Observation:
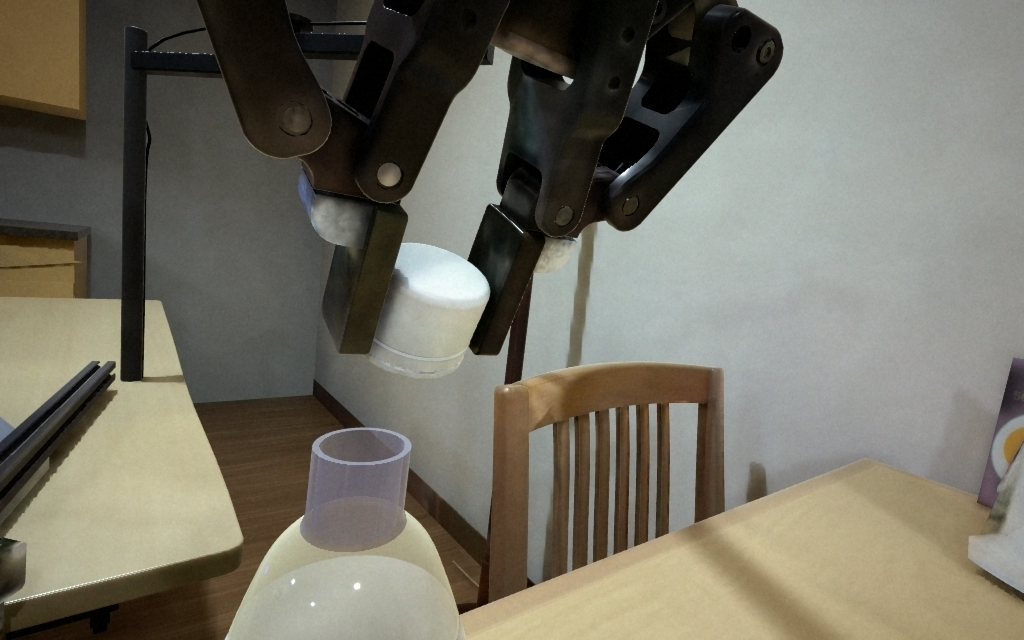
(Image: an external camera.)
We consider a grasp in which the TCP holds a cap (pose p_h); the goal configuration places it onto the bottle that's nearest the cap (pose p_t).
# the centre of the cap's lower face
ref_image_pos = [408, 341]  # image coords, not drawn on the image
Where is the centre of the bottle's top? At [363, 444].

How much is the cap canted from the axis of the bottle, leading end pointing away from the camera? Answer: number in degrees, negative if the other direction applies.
24
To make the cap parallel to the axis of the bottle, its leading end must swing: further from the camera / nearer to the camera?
Nearer
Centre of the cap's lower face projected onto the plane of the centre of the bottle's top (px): [400, 434]
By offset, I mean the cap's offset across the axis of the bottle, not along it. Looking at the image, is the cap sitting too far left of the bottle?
No
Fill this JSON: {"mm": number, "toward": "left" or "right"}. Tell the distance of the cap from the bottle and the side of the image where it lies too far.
{"mm": 9.4, "toward": "right"}
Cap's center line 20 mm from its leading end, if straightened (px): [414, 268]
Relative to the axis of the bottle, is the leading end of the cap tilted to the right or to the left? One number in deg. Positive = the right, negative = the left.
-11
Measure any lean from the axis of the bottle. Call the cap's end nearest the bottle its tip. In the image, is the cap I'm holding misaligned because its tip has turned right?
No
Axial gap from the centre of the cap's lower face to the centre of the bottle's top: 26.4 mm
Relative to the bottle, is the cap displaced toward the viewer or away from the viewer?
Away from the viewer
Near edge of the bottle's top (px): [360, 464]
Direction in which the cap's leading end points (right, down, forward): [-0.37, 0.80, 0.47]
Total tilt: 27°
